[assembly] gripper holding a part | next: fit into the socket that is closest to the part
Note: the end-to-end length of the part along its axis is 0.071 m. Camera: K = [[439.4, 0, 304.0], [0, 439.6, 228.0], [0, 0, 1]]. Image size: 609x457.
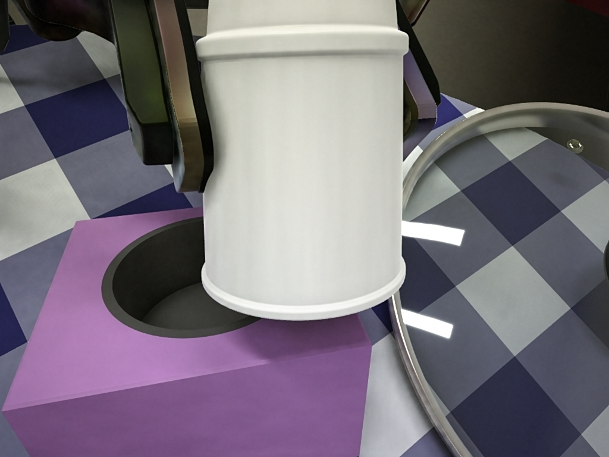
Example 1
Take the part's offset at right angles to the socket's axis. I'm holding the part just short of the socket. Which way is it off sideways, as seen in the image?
Right.
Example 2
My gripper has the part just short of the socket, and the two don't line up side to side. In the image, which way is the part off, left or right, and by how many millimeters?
Right, 24.9 mm
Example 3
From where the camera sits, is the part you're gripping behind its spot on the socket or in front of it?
In front
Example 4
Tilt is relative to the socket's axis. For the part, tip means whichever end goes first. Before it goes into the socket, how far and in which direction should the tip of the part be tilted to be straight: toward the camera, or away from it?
14° away from the camera
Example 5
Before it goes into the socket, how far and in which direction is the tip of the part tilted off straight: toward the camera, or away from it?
14° toward the camera
